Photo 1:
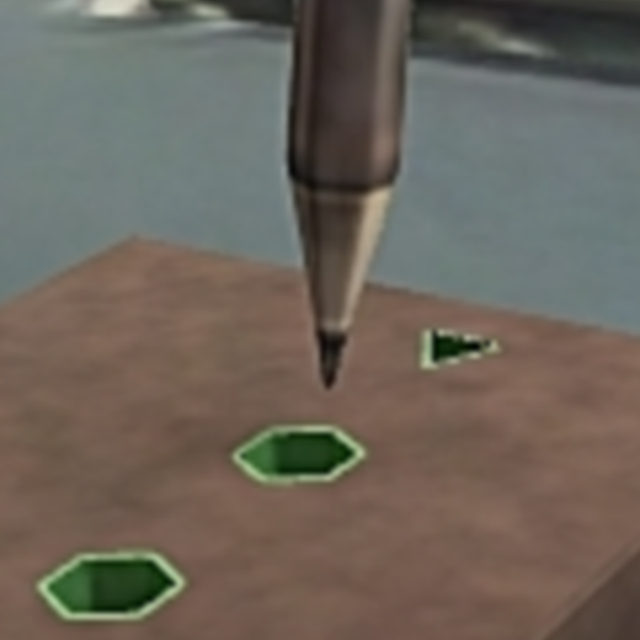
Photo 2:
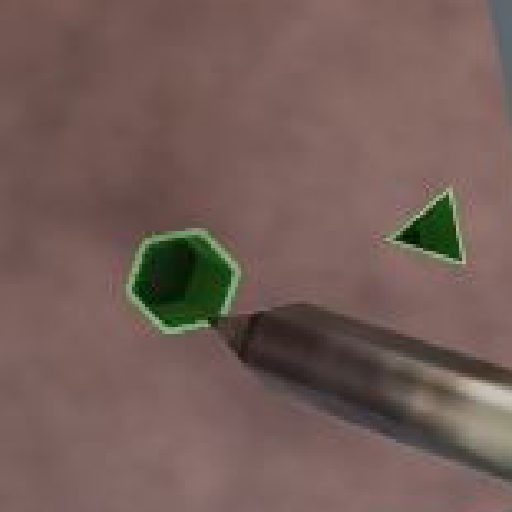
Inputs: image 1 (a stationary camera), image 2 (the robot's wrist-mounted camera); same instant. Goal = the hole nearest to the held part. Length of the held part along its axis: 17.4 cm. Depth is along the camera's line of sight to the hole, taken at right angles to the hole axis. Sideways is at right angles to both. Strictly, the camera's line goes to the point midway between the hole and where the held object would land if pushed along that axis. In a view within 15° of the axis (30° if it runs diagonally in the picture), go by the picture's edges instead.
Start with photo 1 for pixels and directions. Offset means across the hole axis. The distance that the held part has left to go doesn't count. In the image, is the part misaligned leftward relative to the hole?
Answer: No
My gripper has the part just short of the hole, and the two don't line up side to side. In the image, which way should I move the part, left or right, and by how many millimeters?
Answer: Left, 2 mm
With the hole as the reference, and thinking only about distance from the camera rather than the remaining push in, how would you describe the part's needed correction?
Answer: Further from the camera
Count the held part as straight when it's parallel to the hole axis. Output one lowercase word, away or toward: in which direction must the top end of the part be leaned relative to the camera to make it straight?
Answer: toward
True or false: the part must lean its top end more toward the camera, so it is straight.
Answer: True
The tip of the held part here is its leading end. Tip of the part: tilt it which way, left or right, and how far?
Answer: 6° to the right
